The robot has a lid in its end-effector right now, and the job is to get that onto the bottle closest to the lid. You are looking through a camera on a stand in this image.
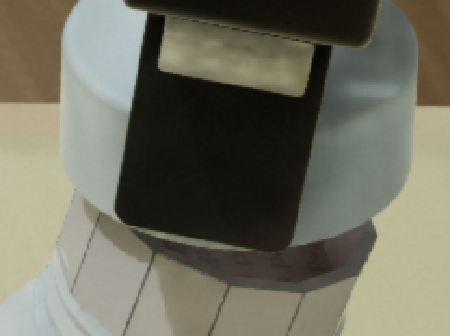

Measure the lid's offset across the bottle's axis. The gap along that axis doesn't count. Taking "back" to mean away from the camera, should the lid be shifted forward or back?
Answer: back

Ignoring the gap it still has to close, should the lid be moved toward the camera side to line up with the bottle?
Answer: No

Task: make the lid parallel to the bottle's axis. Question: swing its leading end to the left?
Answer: yes

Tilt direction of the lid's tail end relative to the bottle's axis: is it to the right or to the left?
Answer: left

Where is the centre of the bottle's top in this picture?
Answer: [233, 195]

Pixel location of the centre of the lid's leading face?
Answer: [235, 151]

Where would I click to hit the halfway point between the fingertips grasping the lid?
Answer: [218, 127]

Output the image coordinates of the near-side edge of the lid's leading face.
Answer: [198, 247]

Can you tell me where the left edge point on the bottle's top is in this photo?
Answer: [92, 140]

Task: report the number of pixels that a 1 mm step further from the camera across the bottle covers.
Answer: 4.4

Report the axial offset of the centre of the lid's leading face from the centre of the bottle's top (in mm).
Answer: 7 mm

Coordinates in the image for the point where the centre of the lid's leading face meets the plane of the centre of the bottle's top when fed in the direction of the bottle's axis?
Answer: [218, 193]

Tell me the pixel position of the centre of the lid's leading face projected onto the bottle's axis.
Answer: [250, 153]
